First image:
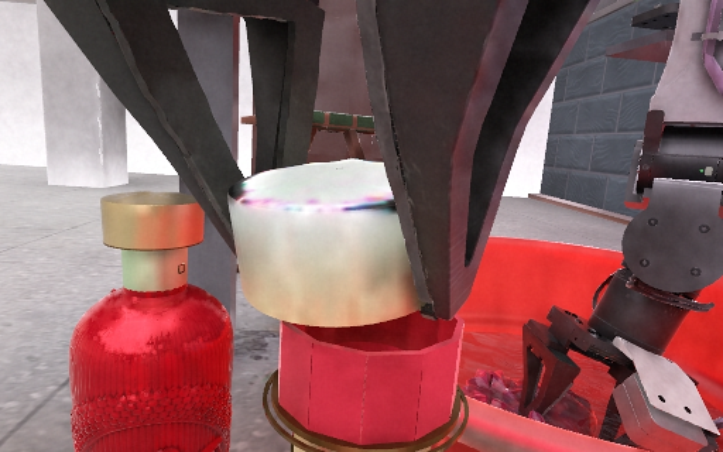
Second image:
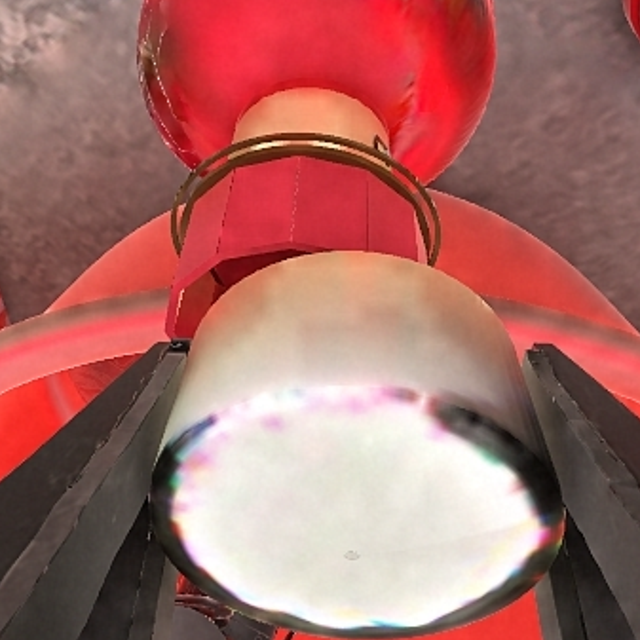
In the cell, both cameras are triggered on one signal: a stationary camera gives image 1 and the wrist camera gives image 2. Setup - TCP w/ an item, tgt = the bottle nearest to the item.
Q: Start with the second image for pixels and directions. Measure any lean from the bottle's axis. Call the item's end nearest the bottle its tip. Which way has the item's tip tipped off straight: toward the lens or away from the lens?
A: Away from the lens, by 10°.
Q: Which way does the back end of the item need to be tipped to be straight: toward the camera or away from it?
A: The back end needs to be tipped away from the camera.
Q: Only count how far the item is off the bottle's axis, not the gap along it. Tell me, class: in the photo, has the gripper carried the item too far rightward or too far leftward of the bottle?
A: It has carried it too far rightward.
